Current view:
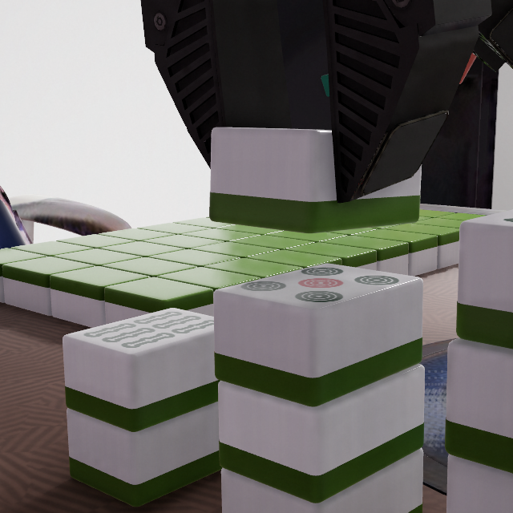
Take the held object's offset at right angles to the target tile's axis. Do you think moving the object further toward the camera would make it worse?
No

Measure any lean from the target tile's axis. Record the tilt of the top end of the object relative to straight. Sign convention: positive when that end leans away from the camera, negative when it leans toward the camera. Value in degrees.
2.6°

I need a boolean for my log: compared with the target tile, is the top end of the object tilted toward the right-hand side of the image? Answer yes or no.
yes

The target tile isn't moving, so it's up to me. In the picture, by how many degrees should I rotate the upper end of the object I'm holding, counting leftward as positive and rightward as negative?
2.4°

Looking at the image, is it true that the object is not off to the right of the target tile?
Yes

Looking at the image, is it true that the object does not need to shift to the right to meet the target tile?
No

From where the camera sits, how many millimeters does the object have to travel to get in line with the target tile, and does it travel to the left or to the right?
1.1 mm, to the right
